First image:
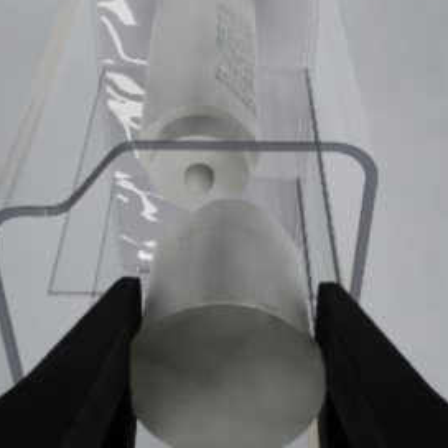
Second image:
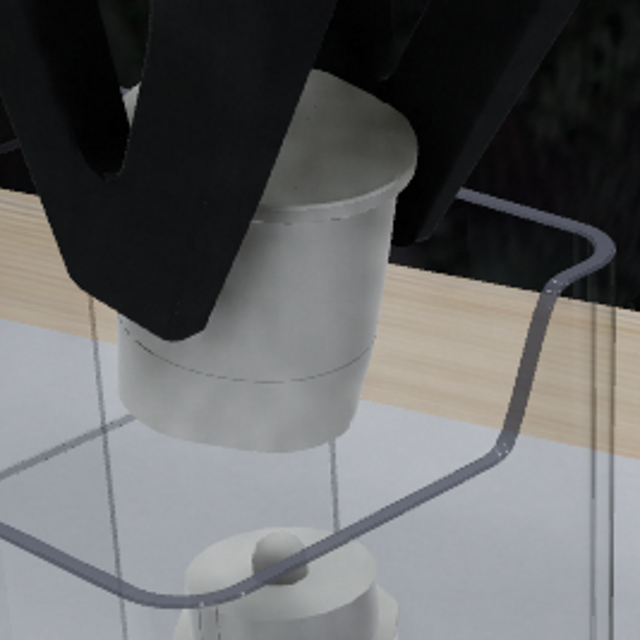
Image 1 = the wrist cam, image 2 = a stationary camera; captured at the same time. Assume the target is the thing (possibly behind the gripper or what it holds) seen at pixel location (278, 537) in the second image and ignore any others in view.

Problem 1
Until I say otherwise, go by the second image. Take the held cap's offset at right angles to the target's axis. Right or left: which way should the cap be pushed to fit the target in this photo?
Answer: It should be pushed to the right.

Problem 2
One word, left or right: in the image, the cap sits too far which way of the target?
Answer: left

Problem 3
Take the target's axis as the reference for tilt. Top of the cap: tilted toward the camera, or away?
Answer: Toward

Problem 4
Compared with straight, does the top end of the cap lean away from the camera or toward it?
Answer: toward

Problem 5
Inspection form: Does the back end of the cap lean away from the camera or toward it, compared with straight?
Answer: The back end leans 9° toward the camera.

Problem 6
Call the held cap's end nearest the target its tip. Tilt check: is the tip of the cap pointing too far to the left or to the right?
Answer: left

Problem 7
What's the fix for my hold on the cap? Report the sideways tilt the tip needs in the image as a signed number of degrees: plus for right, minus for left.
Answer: 8°

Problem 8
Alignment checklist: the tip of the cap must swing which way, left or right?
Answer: right

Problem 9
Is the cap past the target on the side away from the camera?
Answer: No

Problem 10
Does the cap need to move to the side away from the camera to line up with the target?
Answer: Yes
